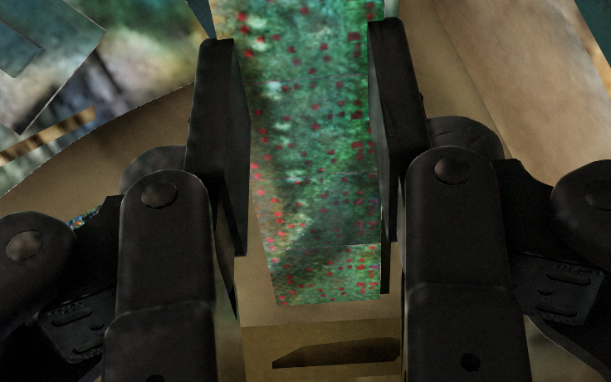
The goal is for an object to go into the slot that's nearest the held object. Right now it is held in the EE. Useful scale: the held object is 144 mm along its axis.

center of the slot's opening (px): [337, 352]
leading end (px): [332, 296]
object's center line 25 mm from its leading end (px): [328, 248]
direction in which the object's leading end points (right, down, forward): [0.09, 0.64, 0.76]
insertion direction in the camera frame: [0.09, 0.72, 0.69]
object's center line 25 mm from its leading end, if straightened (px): [328, 240]
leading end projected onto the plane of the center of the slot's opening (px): [333, 303]
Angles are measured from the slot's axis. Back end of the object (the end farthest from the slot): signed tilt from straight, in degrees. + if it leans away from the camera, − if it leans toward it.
-6°
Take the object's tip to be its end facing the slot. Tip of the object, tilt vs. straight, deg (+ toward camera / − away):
-6°
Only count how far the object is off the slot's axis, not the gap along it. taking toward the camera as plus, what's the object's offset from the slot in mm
-17.3 mm
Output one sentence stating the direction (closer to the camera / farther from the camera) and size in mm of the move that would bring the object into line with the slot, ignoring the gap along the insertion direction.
Move it 17.3 mm closer to the camera.
